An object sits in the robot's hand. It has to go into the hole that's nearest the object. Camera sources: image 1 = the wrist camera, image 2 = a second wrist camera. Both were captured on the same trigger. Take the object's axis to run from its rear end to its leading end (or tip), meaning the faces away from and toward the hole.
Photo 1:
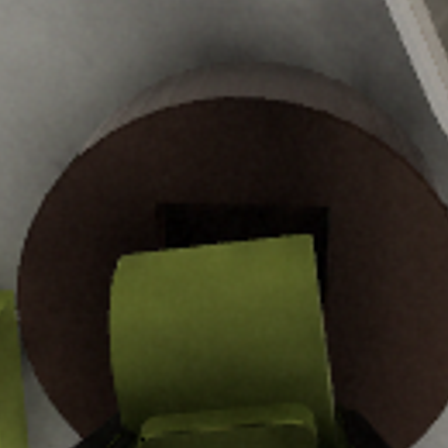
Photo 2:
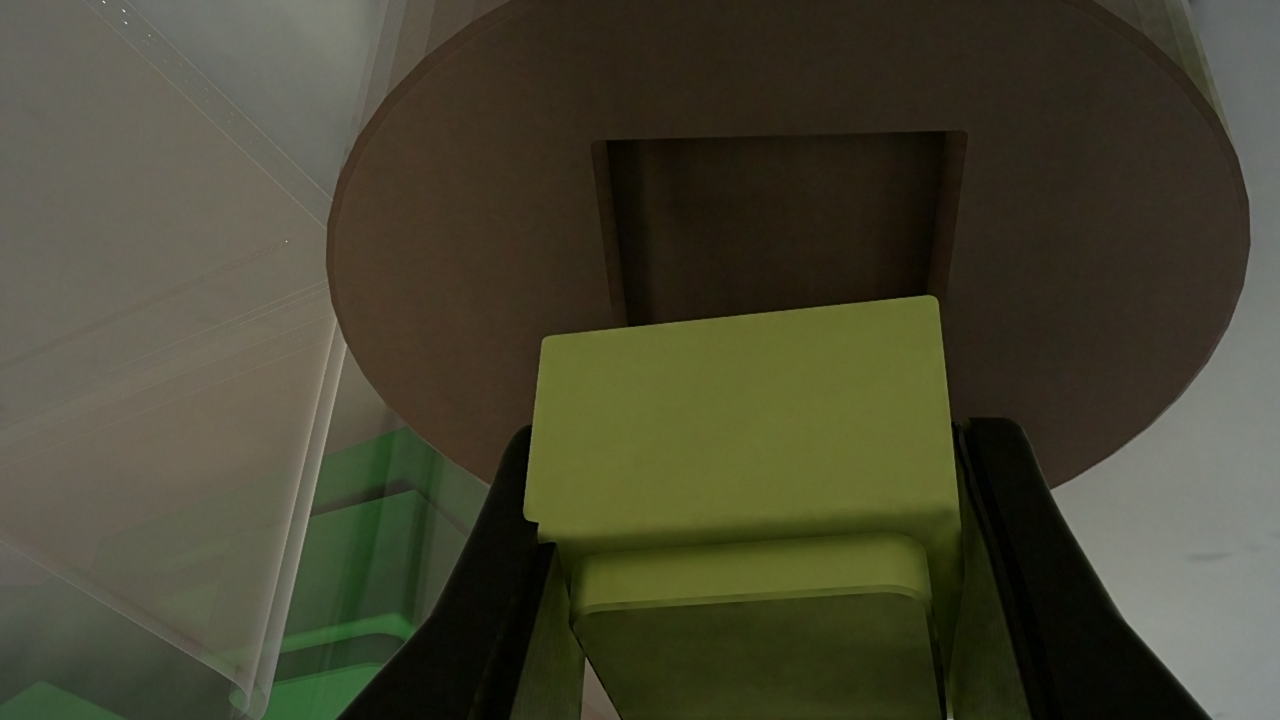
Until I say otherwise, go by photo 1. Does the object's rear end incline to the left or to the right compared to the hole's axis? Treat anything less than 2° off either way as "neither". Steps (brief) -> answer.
Leading end at [236, 370]
20 mm back along its center line: [228, 442]
If it were straight, that would be at [227, 444]
The difference has a component of 1.3 px to the right
At about 6.64 px/mm, that's 1.3 / 6.64 = 0.2 mm
Its rear end leans asin(0.2 / 20) = 1° that way, so its leading end points to the left
Final answer: neither

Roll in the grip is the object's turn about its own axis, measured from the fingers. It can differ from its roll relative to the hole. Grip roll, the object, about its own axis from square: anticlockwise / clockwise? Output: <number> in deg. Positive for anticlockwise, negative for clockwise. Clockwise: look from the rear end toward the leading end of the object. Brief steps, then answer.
Across its leading end, its midline runs from [146, 380] to [328, 361]
Square in the fingers, that would run from [145, 368] to [329, 372]
So it's rolled about 8° anticlockwise
Final answer: 8

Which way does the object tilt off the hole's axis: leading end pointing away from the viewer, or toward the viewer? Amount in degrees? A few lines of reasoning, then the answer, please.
Leading end at [236, 370]
20 mm back along its center line: [228, 442]
If it were straight, that would be at [227, 444]
The difference has a component of 2.7 px toward the viewer
At about 5.52 px/mm, that's 2.7 / 5.52 = 0.5 mm
Its rear end leans asin(0.5 / 20) = 1° that way, so its leading end points away from the viewer
Final answer: Away, 1°

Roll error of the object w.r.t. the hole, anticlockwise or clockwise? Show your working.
Across its leading end, its midline runs from [146, 380] to [328, 361]
Matched to the hole, that would run from [145, 367] to [329, 374]
So it's rolled about 9° anticlockwise
Final answer: Anticlockwise

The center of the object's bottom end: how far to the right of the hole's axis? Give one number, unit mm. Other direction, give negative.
0.2

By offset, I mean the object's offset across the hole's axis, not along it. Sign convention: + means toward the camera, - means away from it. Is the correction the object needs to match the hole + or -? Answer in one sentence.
The correction is -.

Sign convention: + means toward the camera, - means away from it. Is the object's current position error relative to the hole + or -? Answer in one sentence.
The error is +.
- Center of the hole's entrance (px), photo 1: [242, 320]
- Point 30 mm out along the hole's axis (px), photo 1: [230, 414]
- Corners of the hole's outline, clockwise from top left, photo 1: [154, 201], [331, 206], [321, 430], [161, 423]
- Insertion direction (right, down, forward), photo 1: [0.07, -0.33, 0.94]
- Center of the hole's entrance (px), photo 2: [776, 319]
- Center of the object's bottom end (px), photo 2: [778, 478]
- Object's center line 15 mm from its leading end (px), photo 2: [780, 625]
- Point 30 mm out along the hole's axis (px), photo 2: [784, 581]
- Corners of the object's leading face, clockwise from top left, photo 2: [540, 334], [937, 292], [968, 592], [663, 613]
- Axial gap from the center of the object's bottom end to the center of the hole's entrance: 18.6 mm
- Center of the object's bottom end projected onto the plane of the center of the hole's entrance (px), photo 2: [774, 324]
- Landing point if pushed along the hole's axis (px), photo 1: [243, 317]
